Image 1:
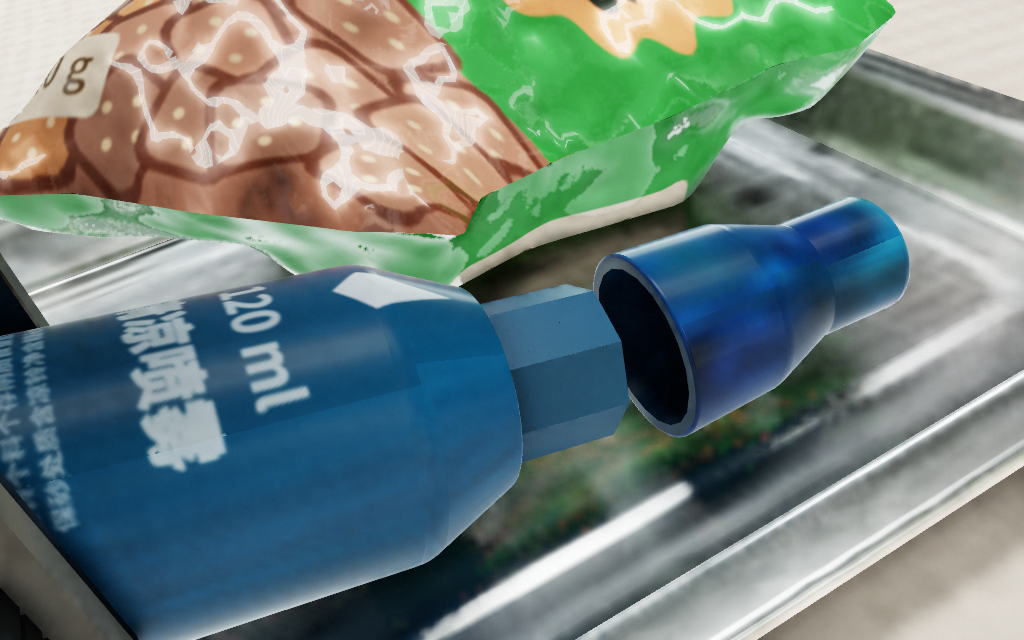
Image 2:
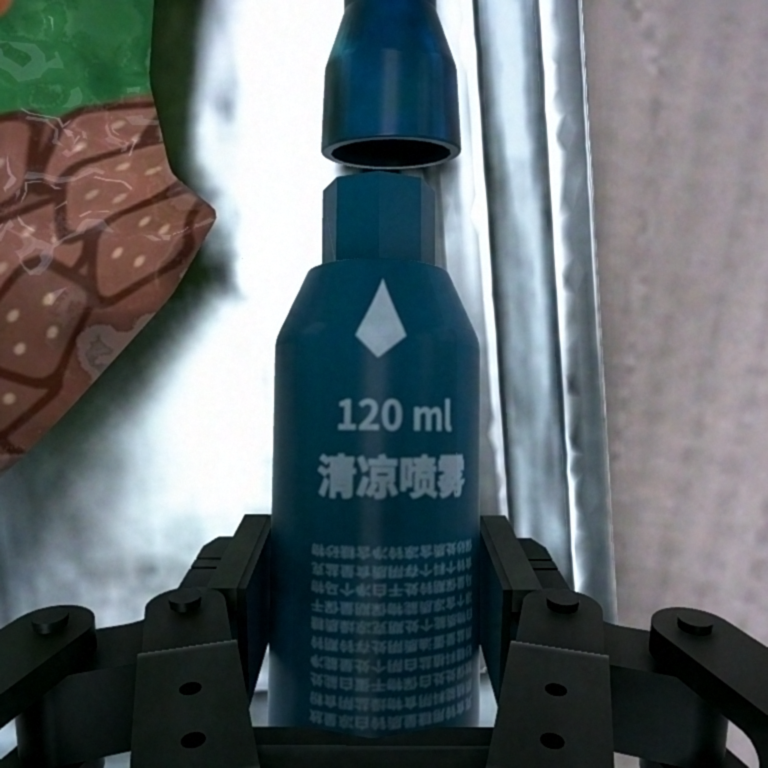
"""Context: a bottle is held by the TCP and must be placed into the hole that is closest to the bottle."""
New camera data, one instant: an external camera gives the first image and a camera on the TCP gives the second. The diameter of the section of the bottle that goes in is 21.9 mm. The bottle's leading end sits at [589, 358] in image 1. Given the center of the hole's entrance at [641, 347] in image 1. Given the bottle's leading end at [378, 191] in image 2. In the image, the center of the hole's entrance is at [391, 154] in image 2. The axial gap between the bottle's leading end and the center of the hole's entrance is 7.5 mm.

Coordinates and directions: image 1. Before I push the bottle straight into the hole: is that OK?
No. Swing the bottle's rear end 7° toward the bottom of the picture and 5° to the far side, pivoting on its leading end. Shift the bottle 1.5 mm toward the bottom of the picture and 2.1 mm to the near side. Then push it straight in.
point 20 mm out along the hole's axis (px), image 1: [522, 397]
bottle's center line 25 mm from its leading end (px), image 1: [432, 400]
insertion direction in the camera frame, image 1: [0.89, -0.35, 0.28]
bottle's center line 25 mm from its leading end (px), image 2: [377, 309]
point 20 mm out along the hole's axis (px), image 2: [391, 251]
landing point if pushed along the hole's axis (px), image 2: [378, 154]
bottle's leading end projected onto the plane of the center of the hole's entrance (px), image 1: [632, 340]
